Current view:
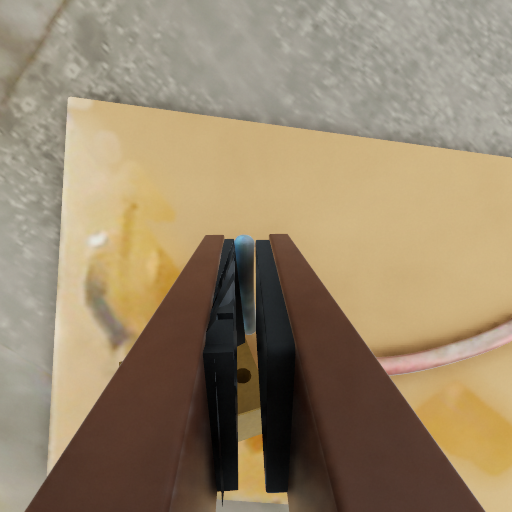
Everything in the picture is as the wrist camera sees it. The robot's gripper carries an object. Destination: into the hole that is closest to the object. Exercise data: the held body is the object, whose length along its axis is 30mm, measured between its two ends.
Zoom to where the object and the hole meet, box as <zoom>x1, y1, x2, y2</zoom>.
<zoom>160, 240, 350, 430</zoom>
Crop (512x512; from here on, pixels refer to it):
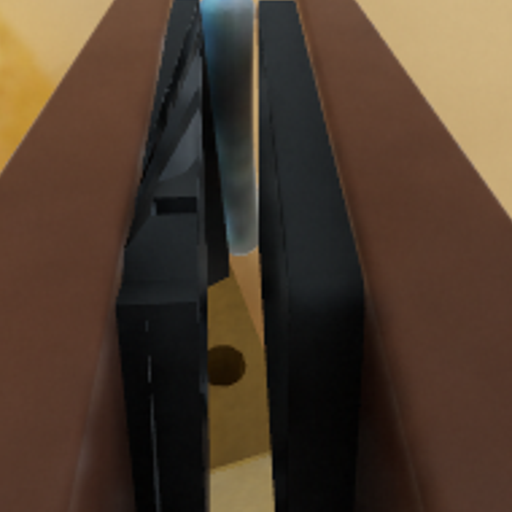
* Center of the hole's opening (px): (222, 365)
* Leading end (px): (239, 246)
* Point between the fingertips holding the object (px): (236, 133)
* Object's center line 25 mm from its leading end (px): (228, 42)
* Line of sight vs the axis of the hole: 31°
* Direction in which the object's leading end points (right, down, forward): [0.02, 0.85, 0.53]
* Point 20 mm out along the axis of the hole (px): (236, 264)
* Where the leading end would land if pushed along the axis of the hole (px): (221, 378)
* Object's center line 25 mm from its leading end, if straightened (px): (265, 56)
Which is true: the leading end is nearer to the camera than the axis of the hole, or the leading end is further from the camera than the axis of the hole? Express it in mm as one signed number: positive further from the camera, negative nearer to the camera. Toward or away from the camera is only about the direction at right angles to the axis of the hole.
-1.8
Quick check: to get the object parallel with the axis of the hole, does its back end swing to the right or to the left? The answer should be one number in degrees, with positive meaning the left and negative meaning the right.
-8
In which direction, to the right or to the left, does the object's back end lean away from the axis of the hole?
Left
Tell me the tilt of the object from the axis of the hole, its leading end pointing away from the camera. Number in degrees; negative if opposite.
-4
